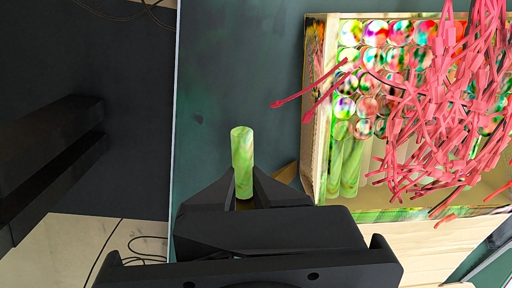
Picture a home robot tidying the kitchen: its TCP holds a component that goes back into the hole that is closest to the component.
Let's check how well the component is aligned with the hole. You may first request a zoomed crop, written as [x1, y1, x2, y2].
[190, 130, 290, 230]
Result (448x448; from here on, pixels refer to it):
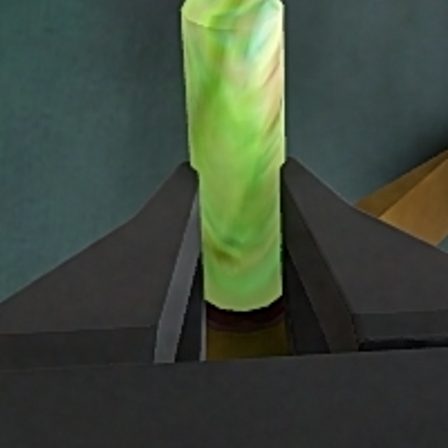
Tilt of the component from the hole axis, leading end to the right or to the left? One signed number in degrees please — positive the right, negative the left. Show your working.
Leading end at (242, 287)
30 mm back along its center line: (236, 123)
If it were straight, that would be at (230, 117)
The difference has a component of 5.0 px to the right
At about 6.87 px/mm, that's 5.0 / 6.87 = 0.7 mm
Its tail end leans asin(0.7 / 30) = 1° that way, so its leading end points to the left
=> -1
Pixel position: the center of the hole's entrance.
(243, 297)
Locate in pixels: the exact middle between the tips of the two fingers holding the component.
(239, 195)
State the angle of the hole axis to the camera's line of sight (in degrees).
55
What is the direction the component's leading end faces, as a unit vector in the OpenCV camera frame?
[0.01, 0.88, 0.48]
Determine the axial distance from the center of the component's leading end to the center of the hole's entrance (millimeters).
1.9
